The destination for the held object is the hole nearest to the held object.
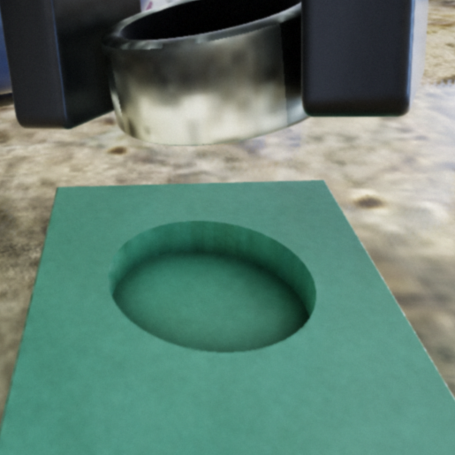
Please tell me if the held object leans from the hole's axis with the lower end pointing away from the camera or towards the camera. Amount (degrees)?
2° towards
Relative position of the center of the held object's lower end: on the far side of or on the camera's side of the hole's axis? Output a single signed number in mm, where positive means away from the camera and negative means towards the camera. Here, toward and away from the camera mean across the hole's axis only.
-5
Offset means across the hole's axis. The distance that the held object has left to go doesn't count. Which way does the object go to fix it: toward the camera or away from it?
Away from the camera, 5 mm.
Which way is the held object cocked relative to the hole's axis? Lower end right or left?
right
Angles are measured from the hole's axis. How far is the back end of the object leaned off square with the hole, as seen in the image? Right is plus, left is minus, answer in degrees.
-8°
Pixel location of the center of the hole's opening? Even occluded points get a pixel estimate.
(205, 276)
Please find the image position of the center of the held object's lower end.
(217, 104)
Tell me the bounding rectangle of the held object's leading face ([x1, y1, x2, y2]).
[117, 69, 333, 147]
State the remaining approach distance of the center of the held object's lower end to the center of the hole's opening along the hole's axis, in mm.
30 mm
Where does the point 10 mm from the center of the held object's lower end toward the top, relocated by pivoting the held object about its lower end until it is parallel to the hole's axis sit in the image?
(220, 19)
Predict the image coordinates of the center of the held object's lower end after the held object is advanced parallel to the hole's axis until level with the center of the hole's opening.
(210, 298)
